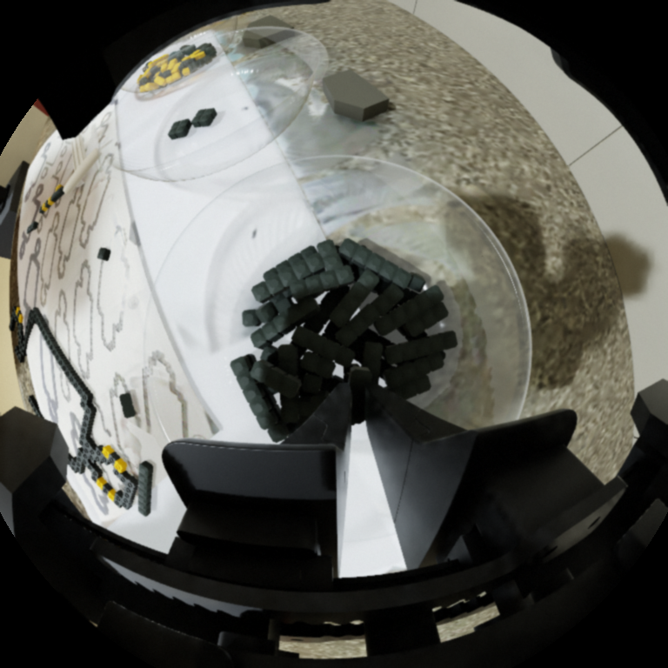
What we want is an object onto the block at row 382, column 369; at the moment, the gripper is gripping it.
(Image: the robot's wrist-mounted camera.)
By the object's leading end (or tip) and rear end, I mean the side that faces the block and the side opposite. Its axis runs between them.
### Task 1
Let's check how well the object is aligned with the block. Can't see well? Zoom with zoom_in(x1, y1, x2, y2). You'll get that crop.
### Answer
zoom_in(260, 310, 440, 490)
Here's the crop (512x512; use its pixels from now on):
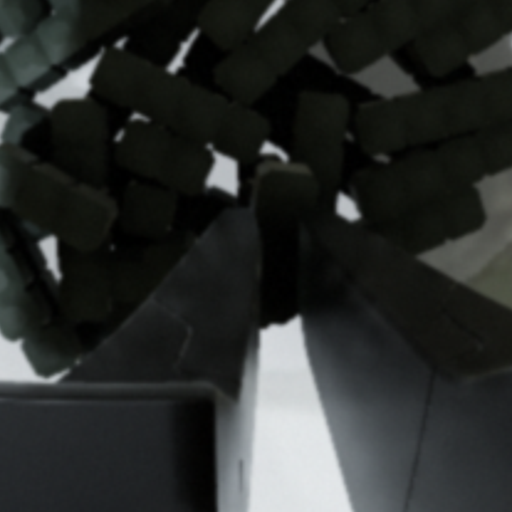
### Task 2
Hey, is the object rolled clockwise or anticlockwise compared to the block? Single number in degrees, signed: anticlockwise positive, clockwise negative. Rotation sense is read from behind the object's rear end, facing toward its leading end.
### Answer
-2
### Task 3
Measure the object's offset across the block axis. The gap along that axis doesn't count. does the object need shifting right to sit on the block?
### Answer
yes
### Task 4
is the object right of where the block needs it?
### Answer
no
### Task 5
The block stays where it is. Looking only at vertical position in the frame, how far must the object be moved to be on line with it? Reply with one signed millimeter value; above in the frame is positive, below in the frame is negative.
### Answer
+2.4 mm
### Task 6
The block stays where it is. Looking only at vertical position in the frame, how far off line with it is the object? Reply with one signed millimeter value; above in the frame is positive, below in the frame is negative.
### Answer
-2.4 mm
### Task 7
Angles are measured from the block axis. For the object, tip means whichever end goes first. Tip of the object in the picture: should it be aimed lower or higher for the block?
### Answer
lower
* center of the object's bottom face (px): (272, 236)
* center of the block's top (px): (312, 207)
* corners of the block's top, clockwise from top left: (300, 90), (352, 96), (322, 318), (271, 314)
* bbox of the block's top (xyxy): [271, 90, 352, 318]
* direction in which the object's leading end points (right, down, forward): [-0.03, -0.09, 1.00]
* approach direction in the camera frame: [0.00, 0.02, 1.00]
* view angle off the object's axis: 19°
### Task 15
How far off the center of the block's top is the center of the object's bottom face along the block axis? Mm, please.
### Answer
Can't tell exactly when looking along the axis: about 6 to 20 mm. A look from the side would help.
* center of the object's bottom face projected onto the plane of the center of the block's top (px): (267, 222)
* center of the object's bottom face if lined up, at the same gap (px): (321, 219)
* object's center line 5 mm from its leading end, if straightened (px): (275, 243)
